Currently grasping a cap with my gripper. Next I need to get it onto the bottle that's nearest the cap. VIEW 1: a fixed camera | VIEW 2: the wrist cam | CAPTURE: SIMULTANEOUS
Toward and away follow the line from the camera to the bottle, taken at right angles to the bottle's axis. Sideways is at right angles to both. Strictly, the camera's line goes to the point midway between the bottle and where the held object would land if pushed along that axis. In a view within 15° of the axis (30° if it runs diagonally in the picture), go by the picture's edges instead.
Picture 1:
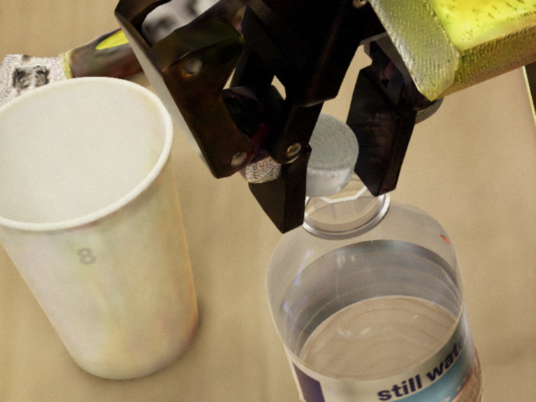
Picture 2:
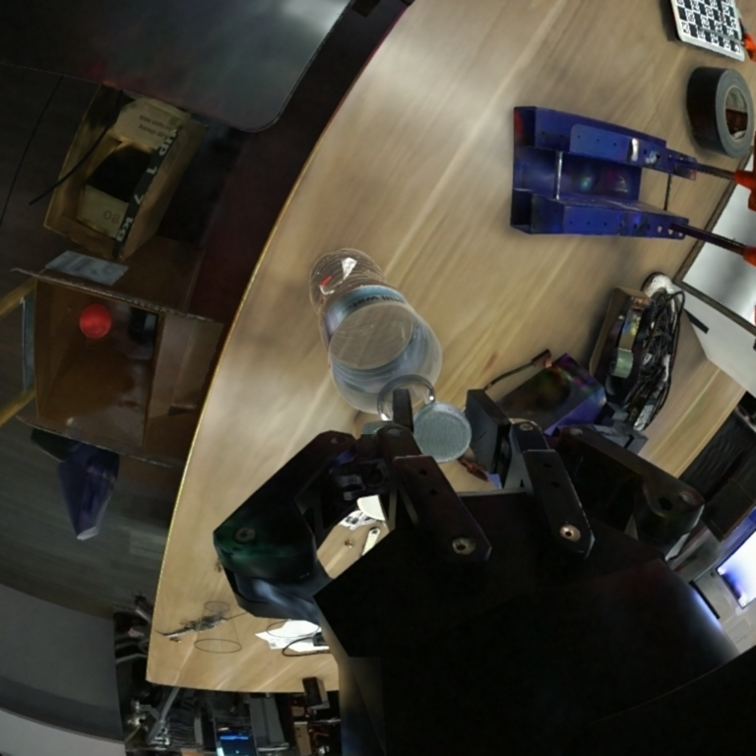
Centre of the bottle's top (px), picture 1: (341, 178)
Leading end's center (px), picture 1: (310, 164)
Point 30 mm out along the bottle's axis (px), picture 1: (323, 107)
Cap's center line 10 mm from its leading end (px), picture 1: (314, 142)
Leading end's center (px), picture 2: (438, 427)
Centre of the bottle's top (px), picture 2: (412, 413)
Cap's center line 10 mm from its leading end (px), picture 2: (442, 438)
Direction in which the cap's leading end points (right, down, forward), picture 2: [-0.05, -0.34, 0.94]
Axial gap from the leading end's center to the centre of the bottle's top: 12 mm
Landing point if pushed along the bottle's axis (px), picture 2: (429, 411)
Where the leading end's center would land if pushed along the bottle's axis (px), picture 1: (317, 191)

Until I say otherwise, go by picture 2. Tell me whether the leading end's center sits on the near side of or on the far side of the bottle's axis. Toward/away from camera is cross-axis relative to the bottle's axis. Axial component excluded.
Far side

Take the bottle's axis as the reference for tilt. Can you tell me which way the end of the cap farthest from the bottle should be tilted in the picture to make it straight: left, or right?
Right

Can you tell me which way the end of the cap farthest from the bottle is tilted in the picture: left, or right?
Left

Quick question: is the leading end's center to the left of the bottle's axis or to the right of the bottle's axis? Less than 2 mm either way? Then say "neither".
Right

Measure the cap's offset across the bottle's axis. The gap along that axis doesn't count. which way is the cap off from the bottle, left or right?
right

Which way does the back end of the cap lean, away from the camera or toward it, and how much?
Toward the camera, 18 degrees.

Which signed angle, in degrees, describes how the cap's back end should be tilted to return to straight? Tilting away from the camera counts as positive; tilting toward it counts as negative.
+18°

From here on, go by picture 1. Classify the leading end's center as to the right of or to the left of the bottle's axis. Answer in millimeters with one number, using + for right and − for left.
-8

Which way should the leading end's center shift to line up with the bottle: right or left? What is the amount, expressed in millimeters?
Right, 8 mm
